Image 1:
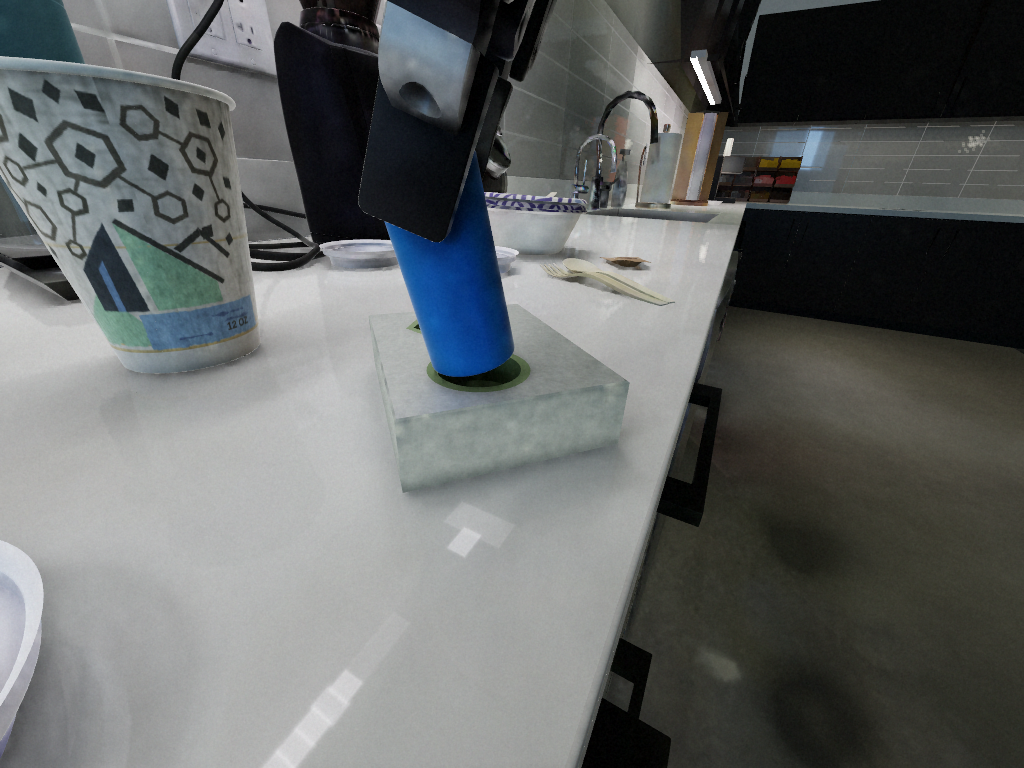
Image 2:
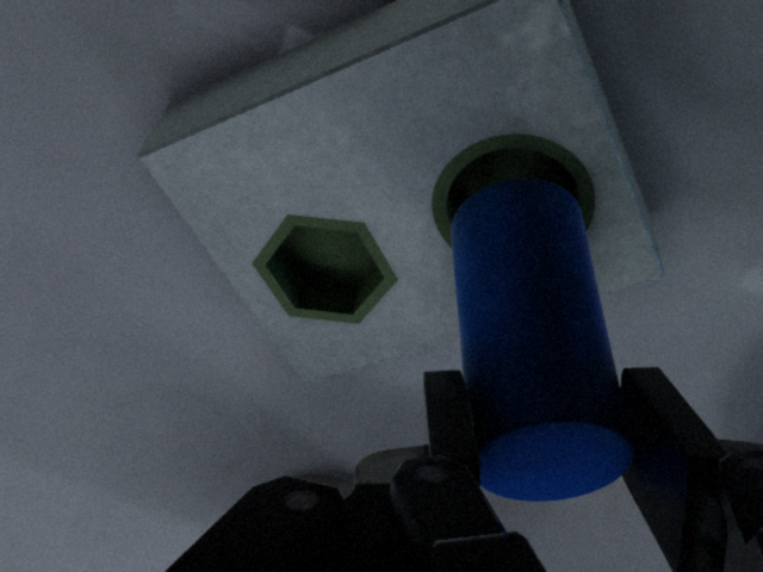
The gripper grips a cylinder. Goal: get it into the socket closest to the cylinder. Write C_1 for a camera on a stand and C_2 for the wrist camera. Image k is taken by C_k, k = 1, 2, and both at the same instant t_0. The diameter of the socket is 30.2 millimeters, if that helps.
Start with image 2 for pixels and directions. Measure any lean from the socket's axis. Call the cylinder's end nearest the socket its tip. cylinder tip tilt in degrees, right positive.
-5

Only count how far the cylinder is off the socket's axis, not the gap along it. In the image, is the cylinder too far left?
No

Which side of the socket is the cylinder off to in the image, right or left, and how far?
Right, 0.6 mm

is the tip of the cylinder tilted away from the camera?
no

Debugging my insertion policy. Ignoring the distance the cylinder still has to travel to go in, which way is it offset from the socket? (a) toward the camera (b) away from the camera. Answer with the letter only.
b
